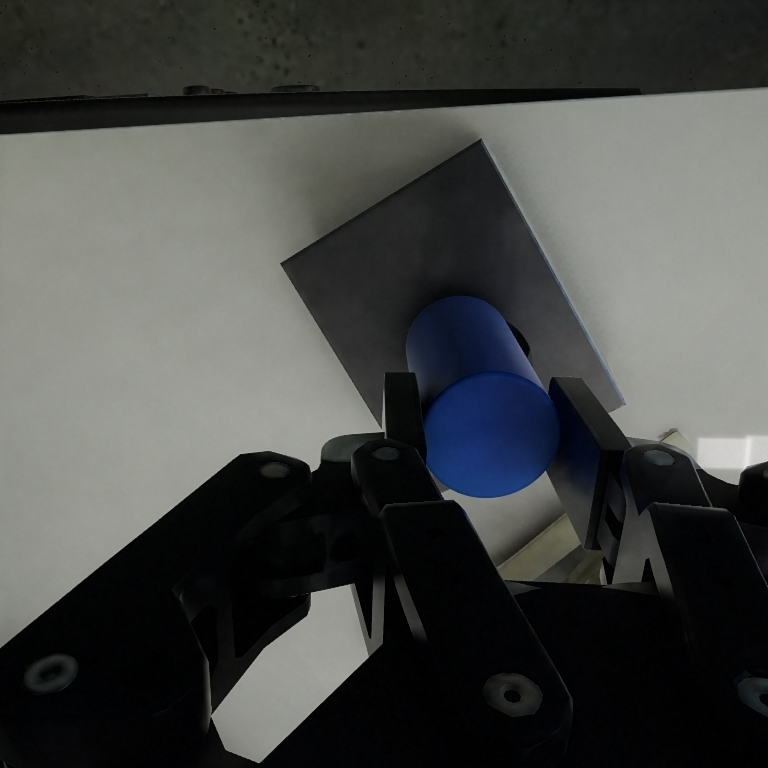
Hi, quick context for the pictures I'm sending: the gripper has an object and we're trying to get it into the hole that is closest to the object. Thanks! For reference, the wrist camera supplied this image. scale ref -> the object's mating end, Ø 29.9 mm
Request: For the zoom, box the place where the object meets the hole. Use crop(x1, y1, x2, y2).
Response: crop(300, 190, 620, 510)
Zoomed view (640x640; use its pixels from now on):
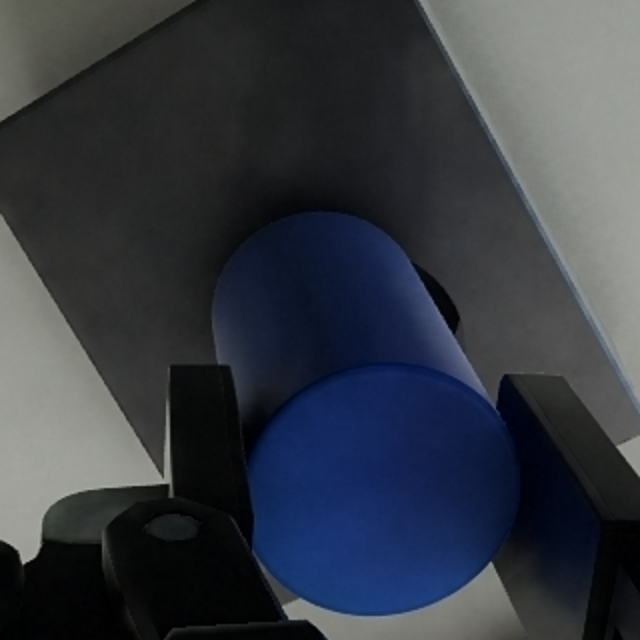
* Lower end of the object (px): (316, 312)
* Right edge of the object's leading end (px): (420, 309)
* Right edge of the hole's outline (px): (466, 357)
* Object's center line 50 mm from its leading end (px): (366, 460)
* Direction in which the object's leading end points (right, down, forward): [-0.02, -0.38, 0.93]
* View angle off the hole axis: 15°
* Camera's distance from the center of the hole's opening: 22.0 cm
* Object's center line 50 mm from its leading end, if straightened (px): (284, 418)
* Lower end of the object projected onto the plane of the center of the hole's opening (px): (317, 307)
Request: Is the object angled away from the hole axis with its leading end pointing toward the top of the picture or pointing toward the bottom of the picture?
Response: Up
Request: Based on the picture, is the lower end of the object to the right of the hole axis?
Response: No
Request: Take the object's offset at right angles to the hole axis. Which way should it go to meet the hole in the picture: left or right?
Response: Right
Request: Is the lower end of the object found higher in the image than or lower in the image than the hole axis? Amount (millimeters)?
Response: Higher, 6.5 mm
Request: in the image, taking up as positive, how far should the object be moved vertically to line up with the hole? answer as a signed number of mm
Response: -6.5 mm
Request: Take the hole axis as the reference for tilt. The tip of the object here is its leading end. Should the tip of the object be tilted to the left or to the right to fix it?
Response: The tip should be tilted to the right.
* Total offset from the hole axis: 8.9 mm
